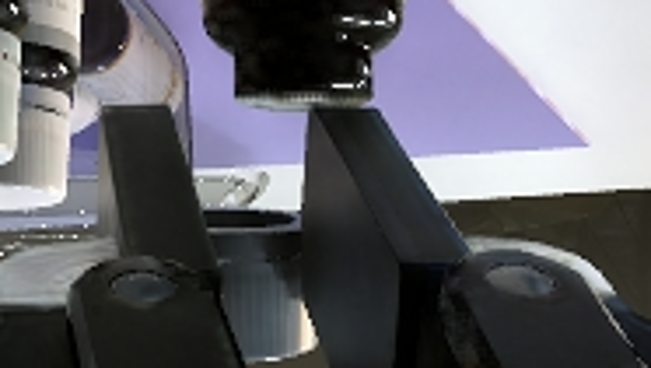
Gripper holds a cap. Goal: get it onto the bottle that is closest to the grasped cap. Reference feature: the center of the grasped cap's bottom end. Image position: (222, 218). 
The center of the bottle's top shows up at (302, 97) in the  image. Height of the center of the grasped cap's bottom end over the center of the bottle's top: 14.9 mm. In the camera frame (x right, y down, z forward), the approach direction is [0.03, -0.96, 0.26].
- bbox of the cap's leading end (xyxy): [125, 206, 320, 231]
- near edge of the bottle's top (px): (304, 82)
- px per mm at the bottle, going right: 8.7
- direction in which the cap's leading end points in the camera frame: [0.00, -1.00, -0.01]
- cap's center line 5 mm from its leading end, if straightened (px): (222, 263)
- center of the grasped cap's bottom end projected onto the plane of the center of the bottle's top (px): (222, 86)
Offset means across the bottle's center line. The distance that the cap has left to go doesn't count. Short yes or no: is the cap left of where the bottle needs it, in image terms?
Yes
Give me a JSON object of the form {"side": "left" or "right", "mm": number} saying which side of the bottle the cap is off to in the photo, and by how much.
{"side": "left", "mm": 9.1}
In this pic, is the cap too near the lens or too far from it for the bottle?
Too near
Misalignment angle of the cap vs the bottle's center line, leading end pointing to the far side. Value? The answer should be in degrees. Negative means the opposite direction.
-16
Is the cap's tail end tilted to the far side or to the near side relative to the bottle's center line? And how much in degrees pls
far side, 16°
